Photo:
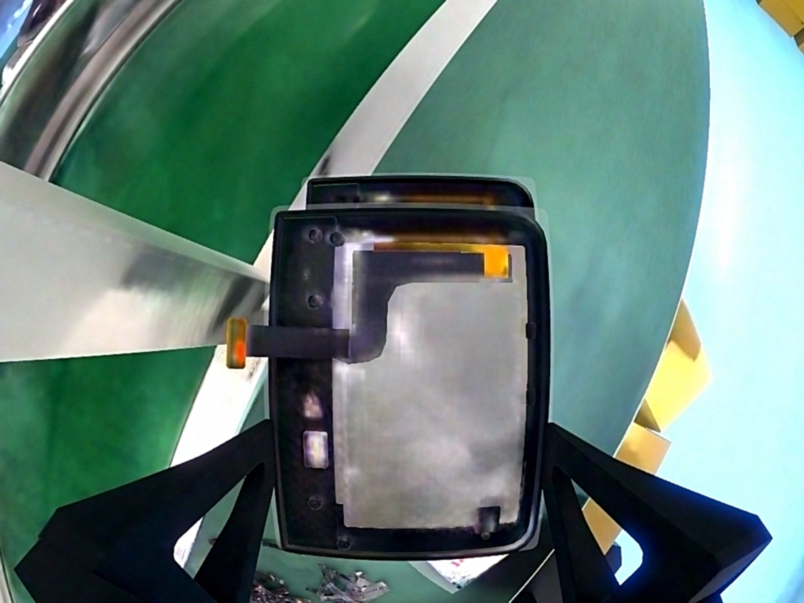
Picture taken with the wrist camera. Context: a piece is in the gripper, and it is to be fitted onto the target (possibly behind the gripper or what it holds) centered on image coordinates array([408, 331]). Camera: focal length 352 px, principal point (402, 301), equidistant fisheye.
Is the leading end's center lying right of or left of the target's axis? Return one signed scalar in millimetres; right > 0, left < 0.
0.4
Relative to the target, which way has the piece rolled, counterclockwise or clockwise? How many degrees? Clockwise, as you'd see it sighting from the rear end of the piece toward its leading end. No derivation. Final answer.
Clockwise, 1°
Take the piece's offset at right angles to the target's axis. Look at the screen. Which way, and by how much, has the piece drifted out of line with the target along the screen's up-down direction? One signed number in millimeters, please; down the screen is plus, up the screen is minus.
+21.1 mm
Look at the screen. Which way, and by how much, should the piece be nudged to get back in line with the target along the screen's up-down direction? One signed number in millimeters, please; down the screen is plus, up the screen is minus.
-21.1 mm
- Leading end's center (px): (409, 395)
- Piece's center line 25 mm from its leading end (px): (411, 411)
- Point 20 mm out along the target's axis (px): (408, 331)
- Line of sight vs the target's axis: 0°
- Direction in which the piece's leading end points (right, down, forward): [0.00, 0.09, 1.00]
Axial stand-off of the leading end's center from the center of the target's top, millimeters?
Unclear when looking along the axis: about 6 to 20 mm. A side view would help.
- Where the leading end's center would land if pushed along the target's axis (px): (409, 388)
